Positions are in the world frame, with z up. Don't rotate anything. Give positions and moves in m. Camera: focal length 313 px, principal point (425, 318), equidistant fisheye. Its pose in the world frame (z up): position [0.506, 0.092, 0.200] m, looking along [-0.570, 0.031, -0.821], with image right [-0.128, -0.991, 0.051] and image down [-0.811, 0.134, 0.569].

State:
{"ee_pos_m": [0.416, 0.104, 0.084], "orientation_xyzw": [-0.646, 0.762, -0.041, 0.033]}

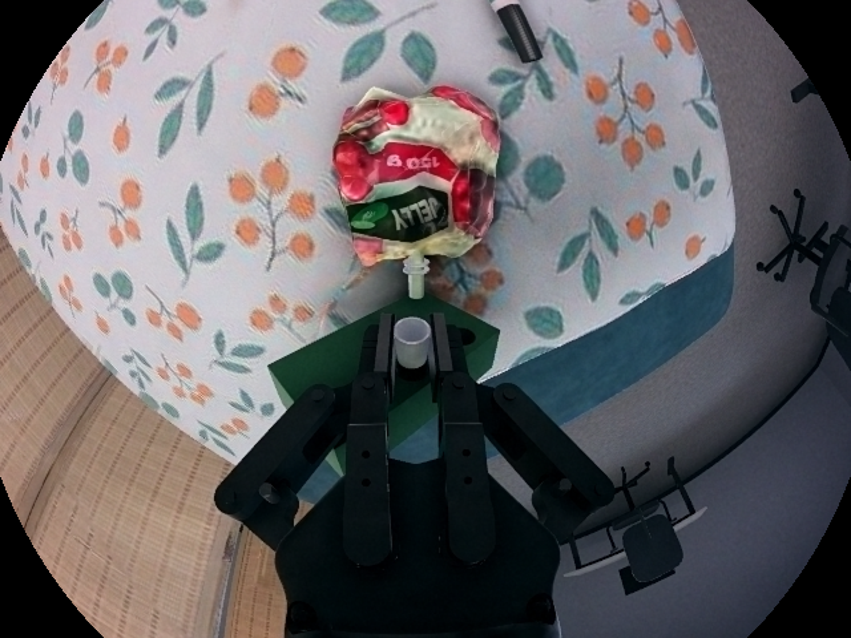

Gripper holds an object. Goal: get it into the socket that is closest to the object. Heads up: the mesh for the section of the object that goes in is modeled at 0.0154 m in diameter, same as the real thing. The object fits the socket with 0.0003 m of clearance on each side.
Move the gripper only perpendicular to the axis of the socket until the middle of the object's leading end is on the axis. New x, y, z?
[0.416, 0.104, 0.082]
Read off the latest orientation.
[-0.646, 0.762, -0.041, 0.033]
